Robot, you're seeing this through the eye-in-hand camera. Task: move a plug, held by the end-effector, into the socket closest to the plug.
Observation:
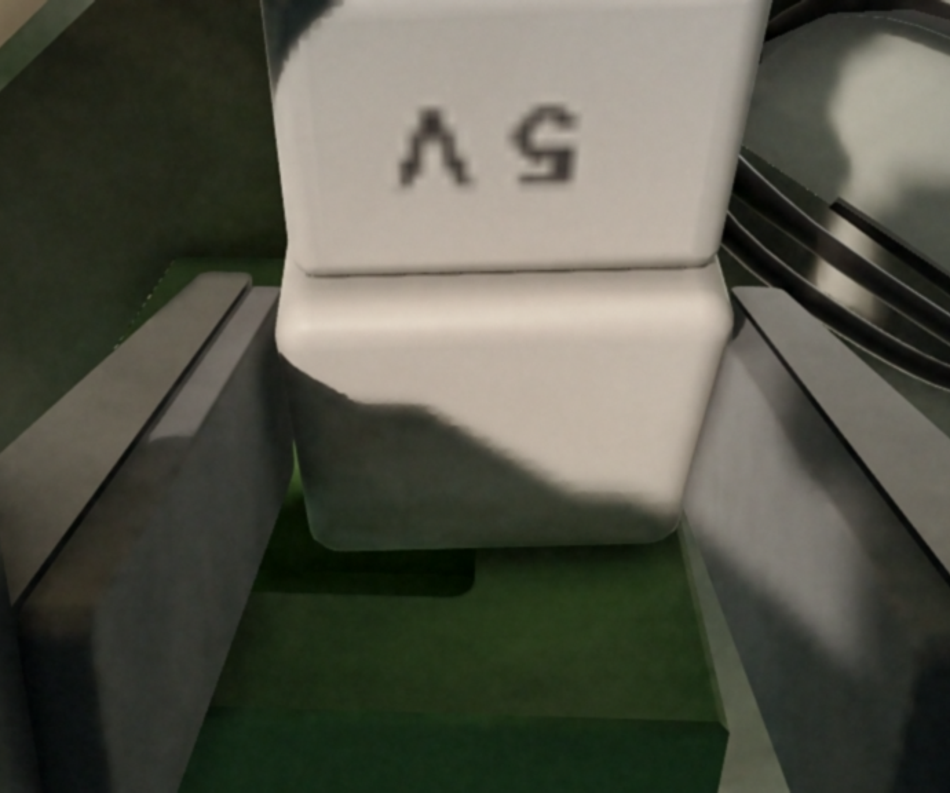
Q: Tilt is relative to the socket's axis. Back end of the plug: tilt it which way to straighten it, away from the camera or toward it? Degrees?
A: Away from the camera, 16°
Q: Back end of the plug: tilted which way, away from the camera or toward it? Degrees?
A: Toward the camera, 16°
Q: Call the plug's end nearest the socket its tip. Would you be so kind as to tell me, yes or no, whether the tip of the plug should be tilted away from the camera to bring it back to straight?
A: No
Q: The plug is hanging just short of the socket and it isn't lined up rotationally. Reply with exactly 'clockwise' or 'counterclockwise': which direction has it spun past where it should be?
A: counterclockwise
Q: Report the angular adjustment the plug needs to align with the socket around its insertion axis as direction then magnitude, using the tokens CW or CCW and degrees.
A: CW 3
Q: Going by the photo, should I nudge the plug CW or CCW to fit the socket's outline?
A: Nudge it 3° CW.
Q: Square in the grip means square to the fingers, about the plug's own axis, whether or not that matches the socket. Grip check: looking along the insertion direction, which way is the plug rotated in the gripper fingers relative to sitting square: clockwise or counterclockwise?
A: Counterclockwise
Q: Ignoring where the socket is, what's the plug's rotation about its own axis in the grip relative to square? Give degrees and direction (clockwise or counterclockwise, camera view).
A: 3° counterclockwise
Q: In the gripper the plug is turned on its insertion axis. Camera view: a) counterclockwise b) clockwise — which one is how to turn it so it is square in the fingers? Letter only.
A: b
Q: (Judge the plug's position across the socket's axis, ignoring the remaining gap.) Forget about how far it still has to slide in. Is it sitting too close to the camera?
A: No
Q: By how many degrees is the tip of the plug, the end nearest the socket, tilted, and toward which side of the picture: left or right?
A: 2° to the right
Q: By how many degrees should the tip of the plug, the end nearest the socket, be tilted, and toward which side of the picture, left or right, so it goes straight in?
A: 2° to the left
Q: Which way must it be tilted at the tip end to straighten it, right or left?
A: left
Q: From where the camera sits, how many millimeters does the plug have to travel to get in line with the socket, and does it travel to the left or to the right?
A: 19.5 mm, to the left
